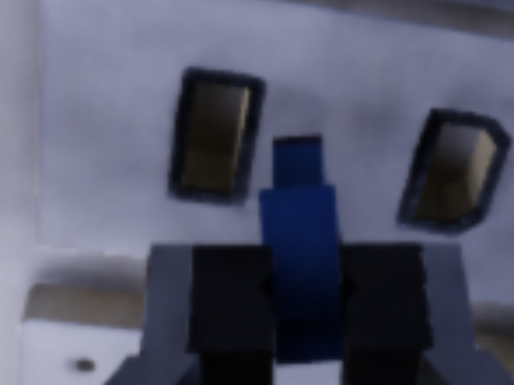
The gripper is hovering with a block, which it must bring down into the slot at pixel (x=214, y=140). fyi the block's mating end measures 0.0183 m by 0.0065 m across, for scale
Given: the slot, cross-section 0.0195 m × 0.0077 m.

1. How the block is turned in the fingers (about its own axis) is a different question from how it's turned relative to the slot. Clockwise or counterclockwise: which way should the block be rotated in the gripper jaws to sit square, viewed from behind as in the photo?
Clockwise
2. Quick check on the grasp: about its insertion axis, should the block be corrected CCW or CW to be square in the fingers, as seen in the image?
CW
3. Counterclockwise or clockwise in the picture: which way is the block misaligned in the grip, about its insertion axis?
counterclockwise
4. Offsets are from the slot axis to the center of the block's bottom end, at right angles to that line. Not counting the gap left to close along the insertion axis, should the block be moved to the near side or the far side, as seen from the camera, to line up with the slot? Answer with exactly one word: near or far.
far
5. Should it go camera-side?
No.
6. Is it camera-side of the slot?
Yes.
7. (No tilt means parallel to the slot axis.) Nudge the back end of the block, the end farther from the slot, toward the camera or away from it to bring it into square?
Toward the camera
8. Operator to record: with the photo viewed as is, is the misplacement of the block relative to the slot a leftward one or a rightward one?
Rightward
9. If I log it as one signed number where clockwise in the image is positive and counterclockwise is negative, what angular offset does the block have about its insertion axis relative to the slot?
-16°
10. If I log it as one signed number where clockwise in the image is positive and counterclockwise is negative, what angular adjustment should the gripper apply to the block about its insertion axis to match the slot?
16°
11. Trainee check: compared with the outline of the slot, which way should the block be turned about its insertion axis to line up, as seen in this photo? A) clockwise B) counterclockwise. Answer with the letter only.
A
